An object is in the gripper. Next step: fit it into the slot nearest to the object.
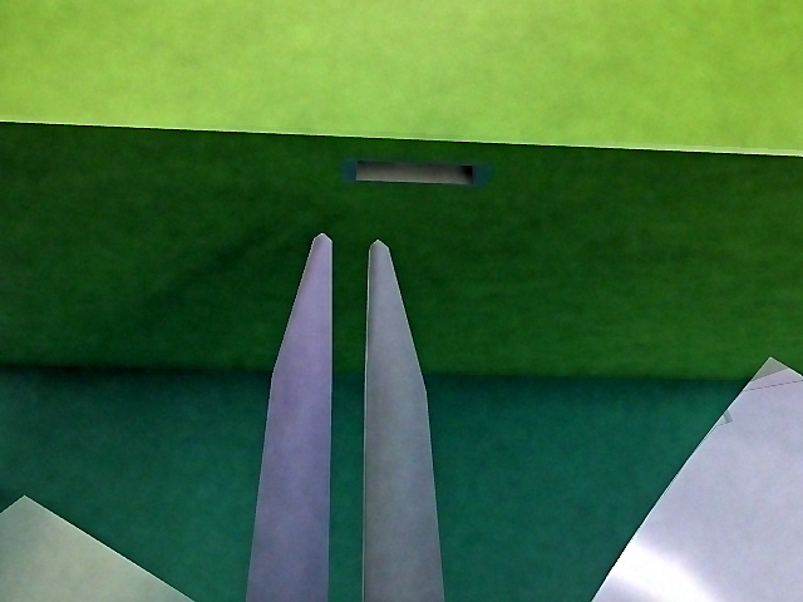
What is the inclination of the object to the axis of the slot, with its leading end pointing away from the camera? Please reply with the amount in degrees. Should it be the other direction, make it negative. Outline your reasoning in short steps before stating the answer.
Leading end at (349, 234)
20 mm back along its center line: (346, 444)
If it were straight, that would be at (346, 442)
The difference has a component of 2.4 px away from the camera
At about 1.84 px/mm, that's 2.4 / 1.84 = 1.3 mm
Its rear end leans asin(1.3 / 20) = 4° that way, so its leading end points toward the camera
So: -4
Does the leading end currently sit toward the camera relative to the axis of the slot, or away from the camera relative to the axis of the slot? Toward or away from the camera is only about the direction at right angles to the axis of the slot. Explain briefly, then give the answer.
Leading end at (349, 234), slot at (416, 173)
Gap along the axis ≈ 8.0 mm
Pushed straight in, it lands at (351, 159)
Its miss has a component of 13.0 px toward the camera
Scale that way ≈ 4.47 px/mm
Offset = 13.0 / 4.47 = 2.9 mm
So: toward
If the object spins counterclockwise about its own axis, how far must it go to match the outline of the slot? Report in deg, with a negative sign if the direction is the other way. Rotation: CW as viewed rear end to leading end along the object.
1
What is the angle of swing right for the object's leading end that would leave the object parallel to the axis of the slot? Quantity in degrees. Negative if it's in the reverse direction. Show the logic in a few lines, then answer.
Leading end at (349, 234)
20 mm back along its center line: (346, 444)
If it were straight, that would be at (346, 442)
The difference has a component of 0.3 px left
At about 11.13 px/mm, that's 0.3 / 11.13 = 0.0 mm
Its rear end leans asin(0.0 / 20) = 0° that way
So: 0
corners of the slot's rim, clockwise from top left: (357, 160), (479, 165), (472, 184), (355, 180)
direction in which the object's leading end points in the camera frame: [0.00, -0.97, 0.25]
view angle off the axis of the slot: 64°
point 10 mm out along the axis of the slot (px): (417, 265)
